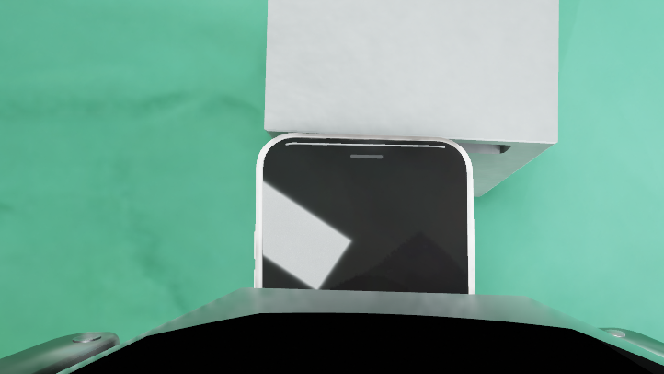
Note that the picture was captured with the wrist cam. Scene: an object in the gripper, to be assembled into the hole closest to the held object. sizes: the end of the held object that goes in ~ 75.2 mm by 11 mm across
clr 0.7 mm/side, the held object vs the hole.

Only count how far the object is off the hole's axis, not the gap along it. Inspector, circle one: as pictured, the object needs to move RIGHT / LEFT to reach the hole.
Right

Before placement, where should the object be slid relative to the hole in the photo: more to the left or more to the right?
It should be slid more to the right.

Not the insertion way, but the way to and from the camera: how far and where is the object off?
11 mm too close to the camera

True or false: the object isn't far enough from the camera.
True

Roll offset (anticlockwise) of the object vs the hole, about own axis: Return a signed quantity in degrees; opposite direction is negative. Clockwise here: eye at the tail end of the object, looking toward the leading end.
-1

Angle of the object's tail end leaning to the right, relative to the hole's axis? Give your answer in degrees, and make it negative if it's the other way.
1

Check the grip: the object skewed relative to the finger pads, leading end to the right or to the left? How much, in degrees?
0°
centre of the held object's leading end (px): [367, 137]
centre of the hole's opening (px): [410, 145]
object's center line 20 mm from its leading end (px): [367, 194]
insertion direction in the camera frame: [0.02, -1.00, 0.03]
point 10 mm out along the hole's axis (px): [409, 171]
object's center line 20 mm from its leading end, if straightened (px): [365, 194]
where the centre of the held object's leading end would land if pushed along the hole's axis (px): [367, 134]
